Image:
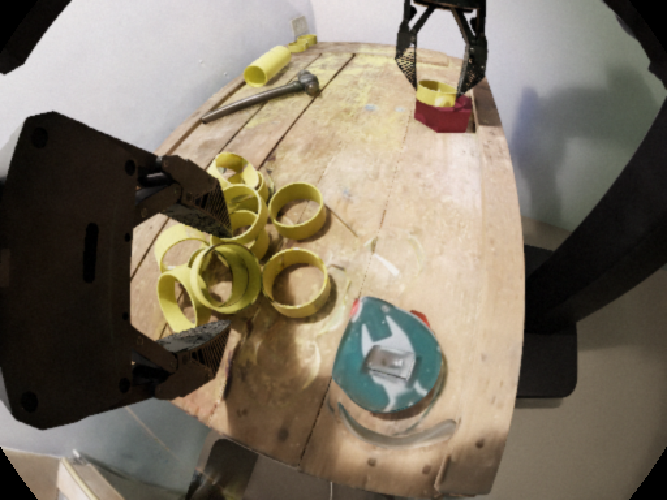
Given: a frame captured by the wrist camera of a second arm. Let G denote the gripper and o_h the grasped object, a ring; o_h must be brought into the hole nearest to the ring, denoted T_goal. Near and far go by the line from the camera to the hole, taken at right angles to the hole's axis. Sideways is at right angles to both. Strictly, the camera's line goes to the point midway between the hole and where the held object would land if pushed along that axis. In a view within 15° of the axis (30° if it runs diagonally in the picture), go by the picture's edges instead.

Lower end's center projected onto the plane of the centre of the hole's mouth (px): (434, 102)
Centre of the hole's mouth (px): (445, 97)
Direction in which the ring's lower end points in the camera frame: [0.05, 0.57, 0.82]
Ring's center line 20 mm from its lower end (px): (437, 86)
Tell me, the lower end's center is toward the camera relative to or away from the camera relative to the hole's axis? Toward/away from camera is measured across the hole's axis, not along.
Toward
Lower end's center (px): (435, 99)
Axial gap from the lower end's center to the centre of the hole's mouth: 5 mm
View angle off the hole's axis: 66 degrees
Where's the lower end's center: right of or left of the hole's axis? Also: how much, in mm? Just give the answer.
Left, 14 mm
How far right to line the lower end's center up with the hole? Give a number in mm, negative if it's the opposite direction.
14
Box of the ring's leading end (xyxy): [416, 92, 454, 108]
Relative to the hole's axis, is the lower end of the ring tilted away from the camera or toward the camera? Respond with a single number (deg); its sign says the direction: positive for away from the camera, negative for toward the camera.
-4
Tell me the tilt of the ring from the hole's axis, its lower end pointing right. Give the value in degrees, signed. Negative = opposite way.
0
